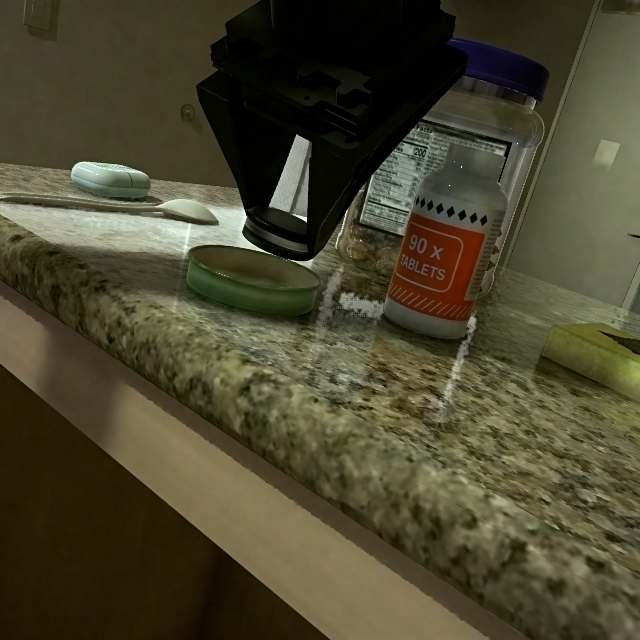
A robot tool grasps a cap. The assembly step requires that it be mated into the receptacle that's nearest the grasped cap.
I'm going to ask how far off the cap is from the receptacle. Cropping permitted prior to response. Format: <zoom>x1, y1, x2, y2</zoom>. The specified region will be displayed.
<zoom>140, 130, 380, 370</zoom>
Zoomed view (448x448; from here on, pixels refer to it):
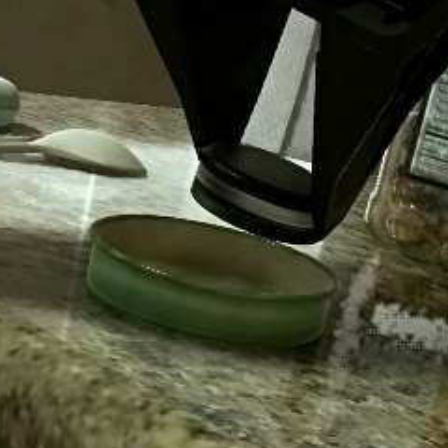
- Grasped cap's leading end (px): (255,214)
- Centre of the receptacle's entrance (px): (217,252)
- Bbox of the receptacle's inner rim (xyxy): [96, 215, 334, 293]
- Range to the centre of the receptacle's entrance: 33.3 cm
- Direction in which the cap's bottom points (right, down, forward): [-0.37, 0.86, 0.36]
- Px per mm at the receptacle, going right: 3.5
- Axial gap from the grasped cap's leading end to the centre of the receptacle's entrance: 12 mm
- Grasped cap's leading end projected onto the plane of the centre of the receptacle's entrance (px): (246,255)
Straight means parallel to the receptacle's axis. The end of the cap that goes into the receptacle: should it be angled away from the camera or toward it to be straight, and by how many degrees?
Toward the camera, 5°
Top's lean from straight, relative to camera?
5° toward the camera.
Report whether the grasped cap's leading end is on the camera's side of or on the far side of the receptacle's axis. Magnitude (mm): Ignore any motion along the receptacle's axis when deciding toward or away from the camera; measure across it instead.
Unclear from this view: probably between 2 mm to the far side and 13 mm to the far side. I'd look again from closer, or from another side.
